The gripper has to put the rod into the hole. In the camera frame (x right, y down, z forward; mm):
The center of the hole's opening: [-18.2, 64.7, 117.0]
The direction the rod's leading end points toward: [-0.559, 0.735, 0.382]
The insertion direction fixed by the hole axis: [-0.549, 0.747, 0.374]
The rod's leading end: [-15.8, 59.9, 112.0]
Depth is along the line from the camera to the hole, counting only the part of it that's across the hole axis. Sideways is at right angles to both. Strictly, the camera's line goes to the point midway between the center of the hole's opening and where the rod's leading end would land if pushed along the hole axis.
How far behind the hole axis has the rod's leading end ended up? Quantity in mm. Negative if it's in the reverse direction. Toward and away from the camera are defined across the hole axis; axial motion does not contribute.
-2.8

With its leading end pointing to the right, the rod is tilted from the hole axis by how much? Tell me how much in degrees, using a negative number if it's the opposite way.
-1

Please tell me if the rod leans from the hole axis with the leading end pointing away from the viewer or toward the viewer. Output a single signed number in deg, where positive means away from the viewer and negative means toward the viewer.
0
